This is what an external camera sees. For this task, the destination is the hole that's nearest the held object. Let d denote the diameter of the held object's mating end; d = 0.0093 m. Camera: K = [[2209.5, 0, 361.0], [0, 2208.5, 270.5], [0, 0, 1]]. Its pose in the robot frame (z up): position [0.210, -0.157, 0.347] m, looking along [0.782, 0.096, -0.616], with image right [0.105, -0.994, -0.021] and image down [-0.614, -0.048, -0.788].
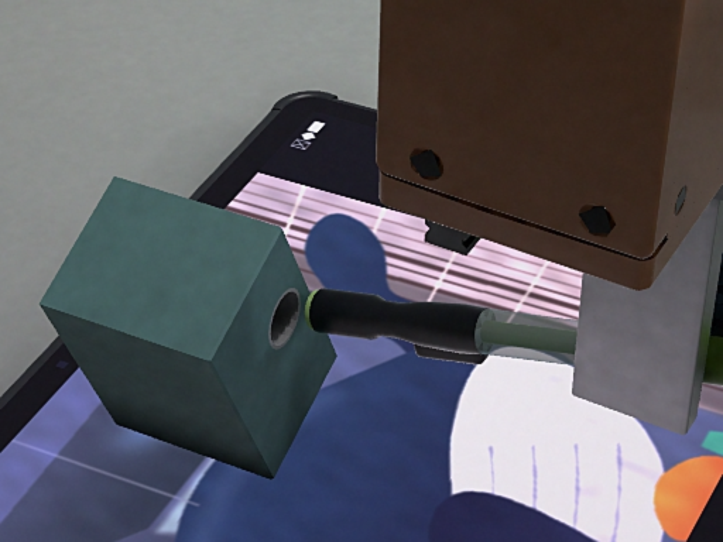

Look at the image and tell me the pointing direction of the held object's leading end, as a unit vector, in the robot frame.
[0.37, 0.90, -0.22]

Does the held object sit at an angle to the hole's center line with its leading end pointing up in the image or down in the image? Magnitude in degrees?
Down, 8.9 deg

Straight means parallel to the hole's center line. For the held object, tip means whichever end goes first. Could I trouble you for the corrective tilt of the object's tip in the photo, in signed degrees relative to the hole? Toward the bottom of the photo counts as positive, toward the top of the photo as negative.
-8.9°

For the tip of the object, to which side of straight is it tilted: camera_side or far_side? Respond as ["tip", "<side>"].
["tip", "far_side"]

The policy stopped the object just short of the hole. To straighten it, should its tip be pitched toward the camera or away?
Its tip should be pitched toward the camera.

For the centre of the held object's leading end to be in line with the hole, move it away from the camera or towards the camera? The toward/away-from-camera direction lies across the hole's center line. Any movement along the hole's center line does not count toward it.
Towards

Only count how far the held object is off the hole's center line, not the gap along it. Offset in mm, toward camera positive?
-5.0 mm

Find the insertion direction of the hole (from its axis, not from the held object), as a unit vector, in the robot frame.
[0.37, 0.93, 0.00]

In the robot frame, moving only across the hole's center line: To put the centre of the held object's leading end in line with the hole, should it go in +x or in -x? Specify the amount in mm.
-x, 5.7 mm
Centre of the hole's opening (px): x=284, y=318
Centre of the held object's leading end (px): x=315, y=309
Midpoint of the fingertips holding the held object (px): x=655, y=370
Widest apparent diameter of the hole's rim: 57 px
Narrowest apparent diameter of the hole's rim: 23 px
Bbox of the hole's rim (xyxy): [270, 291, 298, 345]
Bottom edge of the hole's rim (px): x=276, y=345
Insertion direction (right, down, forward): [-0.88, -0.27, 0.38]
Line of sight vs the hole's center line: 66.1 deg
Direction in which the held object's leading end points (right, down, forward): [-0.85, -0.10, 0.51]
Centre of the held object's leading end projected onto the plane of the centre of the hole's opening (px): x=299, y=304
